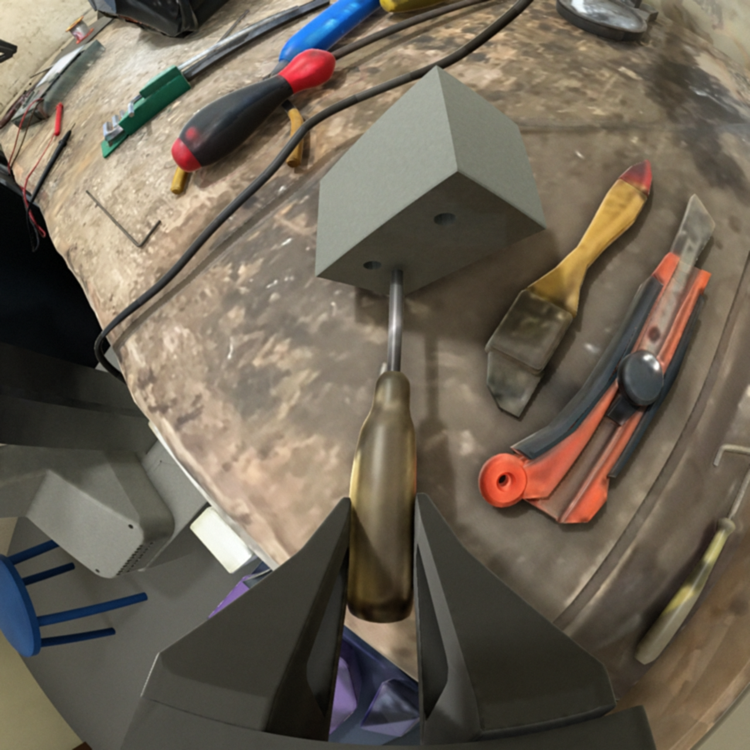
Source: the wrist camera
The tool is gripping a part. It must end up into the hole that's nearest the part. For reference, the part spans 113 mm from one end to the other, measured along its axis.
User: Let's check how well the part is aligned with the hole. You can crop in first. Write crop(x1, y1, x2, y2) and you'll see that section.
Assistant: crop(340, 230, 450, 340)
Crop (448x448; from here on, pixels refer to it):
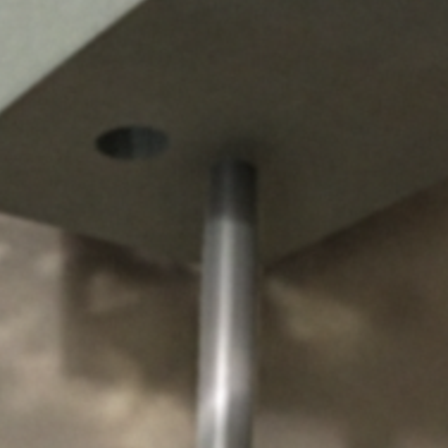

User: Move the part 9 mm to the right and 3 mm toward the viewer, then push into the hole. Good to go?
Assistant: Not yet. That move goes the wrong way. Swing the part's back end 3.2° to the right and 5.6° away from the viewer, pivoting on its leading end. Move the part 9 mm to the left and 3 mm toward the viewer. Then guide it straight in.

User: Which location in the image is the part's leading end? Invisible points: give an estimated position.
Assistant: [233, 164]

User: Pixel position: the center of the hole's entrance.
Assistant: [133, 143]

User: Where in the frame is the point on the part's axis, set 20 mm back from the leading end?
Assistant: [229, 376]

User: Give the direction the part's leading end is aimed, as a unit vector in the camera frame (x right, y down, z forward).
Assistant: [0.04, -0.96, 0.28]

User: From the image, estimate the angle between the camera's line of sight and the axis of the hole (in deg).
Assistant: 62.9°

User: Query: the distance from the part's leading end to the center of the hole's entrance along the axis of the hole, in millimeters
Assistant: 1 mm

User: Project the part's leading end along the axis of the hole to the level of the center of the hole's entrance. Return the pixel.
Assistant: [233, 155]

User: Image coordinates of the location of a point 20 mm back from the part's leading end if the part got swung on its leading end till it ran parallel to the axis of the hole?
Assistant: [242, 385]
